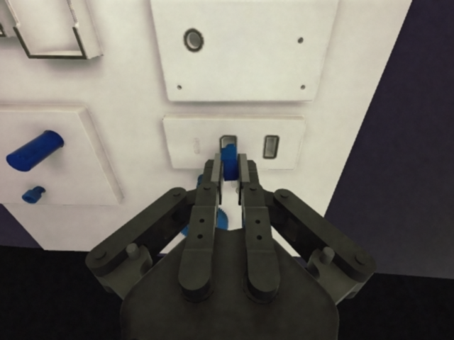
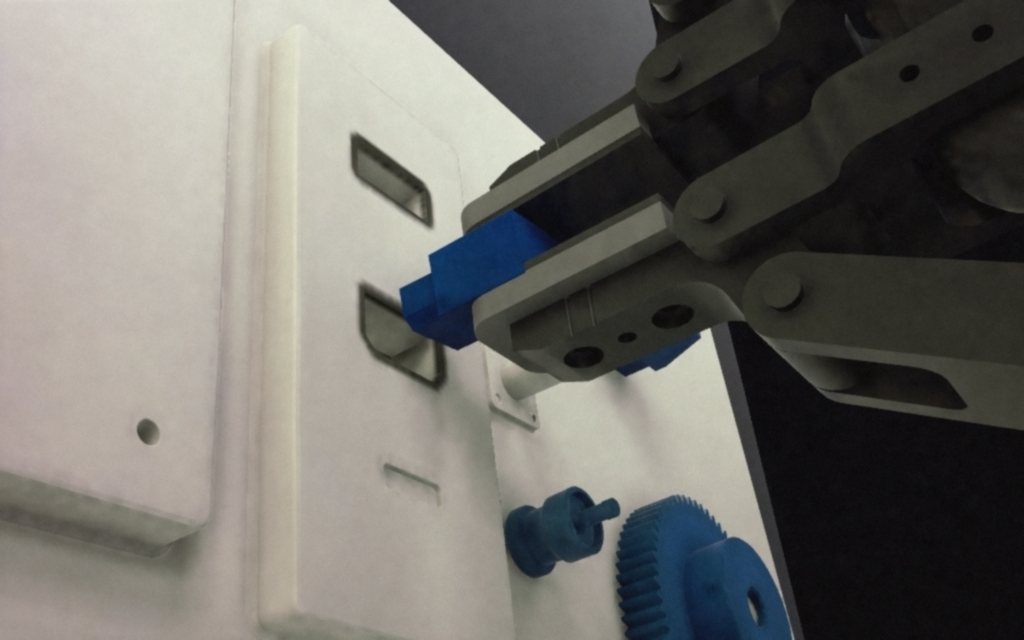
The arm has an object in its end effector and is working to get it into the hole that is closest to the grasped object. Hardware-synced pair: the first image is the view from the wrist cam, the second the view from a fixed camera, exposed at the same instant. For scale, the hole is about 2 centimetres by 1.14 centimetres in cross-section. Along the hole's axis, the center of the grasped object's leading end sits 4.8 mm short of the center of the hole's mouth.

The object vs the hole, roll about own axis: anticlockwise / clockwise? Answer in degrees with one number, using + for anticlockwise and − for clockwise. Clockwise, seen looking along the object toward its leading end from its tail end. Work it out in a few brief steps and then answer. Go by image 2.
Across its leading end, its midline runs from [429, 302] to [435, 341]
Matched to the hole, that would run from [430, 303] to [433, 340]
So it's rolled about 7° anticlockwise
So: 7
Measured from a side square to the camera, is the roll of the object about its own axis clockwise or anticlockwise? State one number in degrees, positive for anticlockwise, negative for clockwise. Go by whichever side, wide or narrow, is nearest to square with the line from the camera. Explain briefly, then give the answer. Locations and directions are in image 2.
Across its leading end, its midline runs from [429, 302] to [435, 341]
Square to the camera, that would run from [422, 302] to [442, 341]
So it's rolled about 33° clockwise
So: -33
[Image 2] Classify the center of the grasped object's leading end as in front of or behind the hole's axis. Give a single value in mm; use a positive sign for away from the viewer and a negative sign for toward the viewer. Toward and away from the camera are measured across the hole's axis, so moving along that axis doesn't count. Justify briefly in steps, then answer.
Image 2: leading end at [432, 322], hole at [404, 339]
Image 1: leading end at [230, 152], hole at [228, 147]
Let g be the gap along the axis, d the offset away from image 2's camera, and s the offset downward in image 2
s ≈ -0.5 mm
In image 2 it looks 5.8 mm out along the axis: 0.85 g + 0.53 d = 5.8
In image 1 it looks 2.5 mm across the axis (right is positive): 0.68 d - 0.74 s = 2.5
Solving: g = 4.9 mm, d = 3.1 mm
So: 3.1
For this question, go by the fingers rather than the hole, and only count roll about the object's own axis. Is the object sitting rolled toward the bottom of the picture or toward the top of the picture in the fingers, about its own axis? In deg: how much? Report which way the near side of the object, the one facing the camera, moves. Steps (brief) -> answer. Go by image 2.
Across its leading end, its midline runs from [429, 302] to [435, 341]
Square in the fingers, that would run from [430, 303] to [433, 340]
So it's rolled about 7° toward the bottom of the picture
So: down, 7°
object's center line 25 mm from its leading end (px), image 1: [230, 169]
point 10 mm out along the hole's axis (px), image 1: [227, 153]
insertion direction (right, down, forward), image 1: [0.03, -0.60, 0.80]
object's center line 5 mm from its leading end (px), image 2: [454, 310]
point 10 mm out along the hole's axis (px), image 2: [448, 316]
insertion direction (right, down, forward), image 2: [-0.80, 0.40, 0.44]
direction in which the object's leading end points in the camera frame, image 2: [-0.81, 0.40, 0.44]
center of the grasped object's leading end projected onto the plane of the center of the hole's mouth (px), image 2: [411, 333]
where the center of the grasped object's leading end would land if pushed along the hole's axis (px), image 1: [230, 149]
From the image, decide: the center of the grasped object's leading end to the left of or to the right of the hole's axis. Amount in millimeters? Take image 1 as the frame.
right, 2.5 mm
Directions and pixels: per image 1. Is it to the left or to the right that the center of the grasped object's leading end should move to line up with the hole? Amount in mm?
left, 2.5 mm
